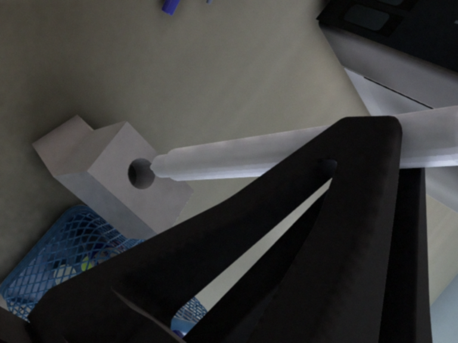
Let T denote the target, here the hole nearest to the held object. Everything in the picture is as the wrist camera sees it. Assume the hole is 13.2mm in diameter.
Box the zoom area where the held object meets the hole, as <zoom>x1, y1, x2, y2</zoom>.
<zoom>110, 100, 250, 240</zoom>
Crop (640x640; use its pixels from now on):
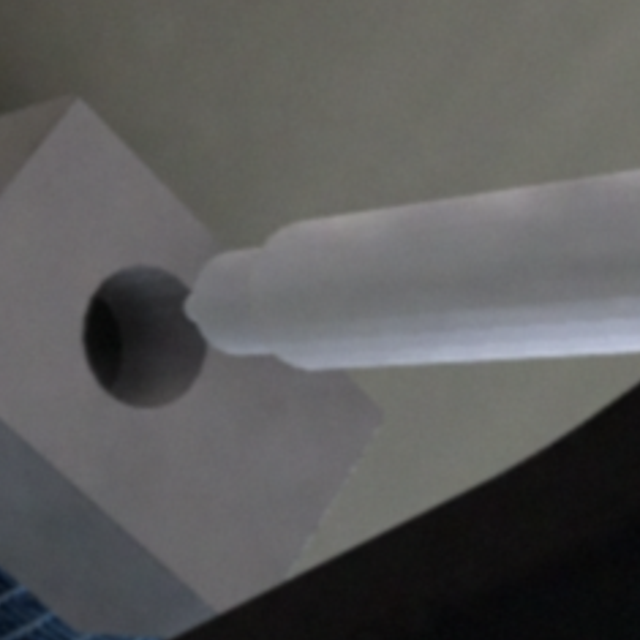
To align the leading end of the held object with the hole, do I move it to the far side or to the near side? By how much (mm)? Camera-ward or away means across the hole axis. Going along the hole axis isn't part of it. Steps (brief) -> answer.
Leading end at (191, 308), hole at (146, 336)
Gap along the axis ≈ 13.2 mm
Pushed straight in, it lands at (109, 319)
Its miss has a component of 34.1 px to the near side
Scale that way ≈ 9.43 px/mm
Offset = 34.1 / 9.43 = 3.6 mm
=> 3.6 mm to the far side
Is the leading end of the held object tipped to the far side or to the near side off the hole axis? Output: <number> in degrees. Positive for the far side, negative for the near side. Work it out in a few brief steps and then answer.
Leading end at (191, 308)
50 mm back along its center line: (585, 266)
If it were straight, that would be at (605, 248)
The difference has a component of 21.4 px to the near side
At about 10.31 px/mm, that's 21.4 / 10.31 = 2.1 mm
Its back end leans asin(2.1 / 50) = 2° that way, so its leading end points to the far side
=> 2
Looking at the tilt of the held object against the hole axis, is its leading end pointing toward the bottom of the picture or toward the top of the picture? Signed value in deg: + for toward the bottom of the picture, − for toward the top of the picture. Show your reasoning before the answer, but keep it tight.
Leading end at (191, 308)
50 mm back along its center line: (585, 266)
If it were straight, that would be at (605, 248)
The difference has a component of 15.2 px toward the bottom of the picture
At about 14.81 px/mm, that's 15.2 / 14.81 = 1.0 mm
Its back end leans asin(1.0 / 50) = 1° that way, so its leading end points toward the top of the picture
=> -1
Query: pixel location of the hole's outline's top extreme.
(136, 264)
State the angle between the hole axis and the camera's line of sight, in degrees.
33
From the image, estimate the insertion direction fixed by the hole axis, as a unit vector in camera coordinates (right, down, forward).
[-0.69, 0.07, 0.72]
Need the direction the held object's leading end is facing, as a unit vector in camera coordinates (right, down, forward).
[-0.67, 0.05, 0.75]
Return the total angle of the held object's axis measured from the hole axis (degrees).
3
